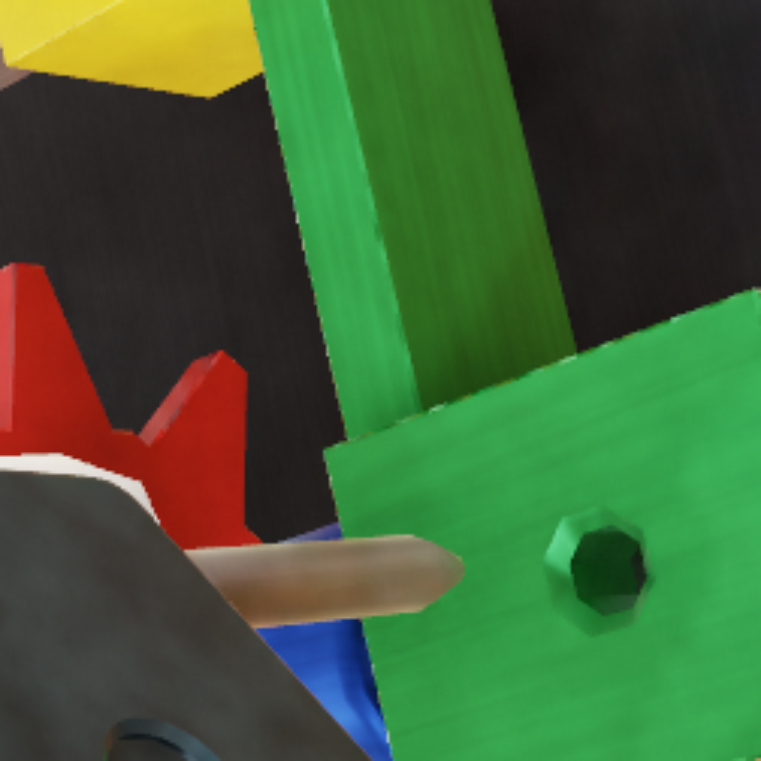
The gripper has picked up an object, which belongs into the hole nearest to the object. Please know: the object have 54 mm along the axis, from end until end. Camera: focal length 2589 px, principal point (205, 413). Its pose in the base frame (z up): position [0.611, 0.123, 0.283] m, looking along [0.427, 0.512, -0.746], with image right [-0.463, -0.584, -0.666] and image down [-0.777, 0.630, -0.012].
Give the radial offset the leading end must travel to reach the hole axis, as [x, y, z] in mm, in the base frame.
[-0.5, 0.4, 0.0]
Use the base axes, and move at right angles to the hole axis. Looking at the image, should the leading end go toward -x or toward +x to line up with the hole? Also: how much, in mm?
0 mm
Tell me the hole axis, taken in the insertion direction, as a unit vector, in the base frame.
[0.00, 0.00, -1.00]
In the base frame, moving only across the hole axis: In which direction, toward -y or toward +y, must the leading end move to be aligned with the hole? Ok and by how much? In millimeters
0 mm
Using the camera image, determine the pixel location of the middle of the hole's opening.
(597, 571)
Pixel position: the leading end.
(455, 569)
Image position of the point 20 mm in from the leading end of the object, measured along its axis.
(236, 588)
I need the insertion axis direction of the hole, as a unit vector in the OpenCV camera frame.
[0.67, 0.01, 0.75]
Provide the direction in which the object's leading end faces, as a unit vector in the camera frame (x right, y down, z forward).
[0.67, -0.01, 0.75]
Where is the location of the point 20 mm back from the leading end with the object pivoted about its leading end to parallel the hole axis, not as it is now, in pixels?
(236, 581)
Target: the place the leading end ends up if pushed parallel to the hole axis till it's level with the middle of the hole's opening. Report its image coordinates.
(598, 561)
